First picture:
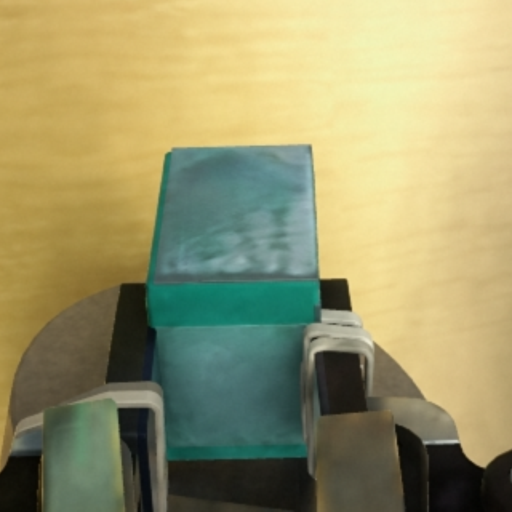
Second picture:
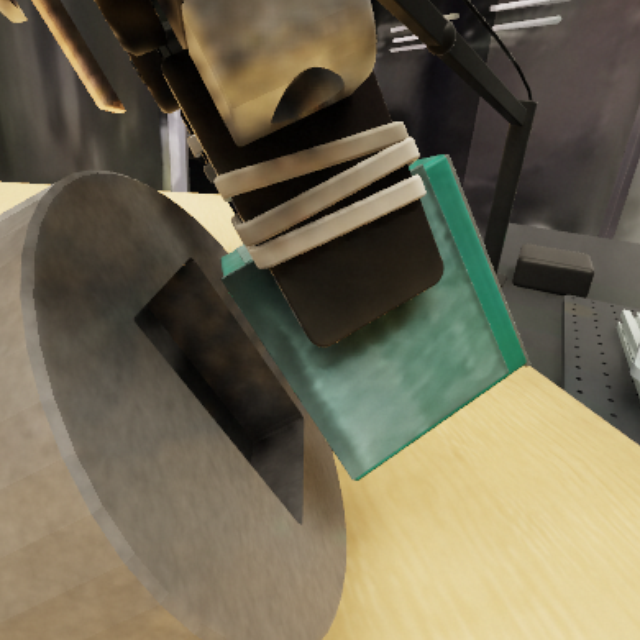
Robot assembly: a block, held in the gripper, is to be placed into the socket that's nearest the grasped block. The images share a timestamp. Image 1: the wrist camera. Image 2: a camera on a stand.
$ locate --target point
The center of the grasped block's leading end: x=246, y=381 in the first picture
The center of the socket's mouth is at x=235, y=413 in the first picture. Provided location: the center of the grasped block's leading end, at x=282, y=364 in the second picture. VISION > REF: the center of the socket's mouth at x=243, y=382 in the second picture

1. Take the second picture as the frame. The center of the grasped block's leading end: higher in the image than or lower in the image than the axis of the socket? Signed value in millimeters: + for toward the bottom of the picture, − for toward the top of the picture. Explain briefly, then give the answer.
Leading end at x=282, y=364, socket at x=243, y=382
Gap along the axis ≈ 7.7 mm
Pushed straight in, it lands at x=243, y=383
Its miss has a component of 1.0 px toward the bottom of the picture
Scale that way ≈ 5.69 px/mm
Offset = 1.0 / 5.69 = 0.2 mm
So: 0.2
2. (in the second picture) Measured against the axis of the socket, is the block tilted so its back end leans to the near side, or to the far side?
far side
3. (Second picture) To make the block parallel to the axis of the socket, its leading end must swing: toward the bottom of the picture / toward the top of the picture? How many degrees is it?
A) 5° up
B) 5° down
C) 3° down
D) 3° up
A
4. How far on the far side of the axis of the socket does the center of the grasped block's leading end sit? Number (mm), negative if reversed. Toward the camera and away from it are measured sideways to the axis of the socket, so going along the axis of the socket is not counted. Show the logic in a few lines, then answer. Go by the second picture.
The second picture: leading end at x=282, y=364, socket at x=243, y=382
The first picture: leading end at x=246, y=381, socket at x=235, y=413
Let g be the gap along the axis, d the offset away from the second picture's camera, and s the offset downward in the second picture
s ≈ 0.2 mm
In the second picture it looks 7.1 mm out along the axis: 0.93 g + 0.38 d = 7.1
In the first picture it looks 0.1 mm across the axis (right is positive): -0.98 d + 0.22 s = 0.1
Solving: g = 7.7 mm, d = -0.1 mm
So: -0.1
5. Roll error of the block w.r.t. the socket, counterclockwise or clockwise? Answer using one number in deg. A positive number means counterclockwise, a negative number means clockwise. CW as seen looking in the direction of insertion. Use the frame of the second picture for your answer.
-2
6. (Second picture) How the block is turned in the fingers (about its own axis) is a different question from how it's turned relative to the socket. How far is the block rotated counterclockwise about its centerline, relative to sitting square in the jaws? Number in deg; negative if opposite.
-1
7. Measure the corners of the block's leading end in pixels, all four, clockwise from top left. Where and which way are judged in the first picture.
x=179, y=314, x=316, y=310, x=323, y=460, x=163, y=464
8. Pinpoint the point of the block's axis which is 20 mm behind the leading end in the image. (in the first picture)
x=240, y=292
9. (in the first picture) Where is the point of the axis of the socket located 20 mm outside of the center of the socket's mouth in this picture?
x=260, y=330
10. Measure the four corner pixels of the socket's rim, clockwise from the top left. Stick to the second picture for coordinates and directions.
x=191, y=255, x=304, y=417, x=302, y=528, x=132, y=319
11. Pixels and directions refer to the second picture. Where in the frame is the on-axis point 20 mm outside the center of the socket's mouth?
x=343, y=332
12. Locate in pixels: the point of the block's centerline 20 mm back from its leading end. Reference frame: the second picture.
x=377, y=304
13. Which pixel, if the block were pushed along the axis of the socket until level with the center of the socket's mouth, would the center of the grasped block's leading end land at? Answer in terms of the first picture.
x=236, y=413
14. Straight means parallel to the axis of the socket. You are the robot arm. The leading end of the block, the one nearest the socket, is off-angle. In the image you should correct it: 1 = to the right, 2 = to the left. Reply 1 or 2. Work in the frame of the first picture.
2
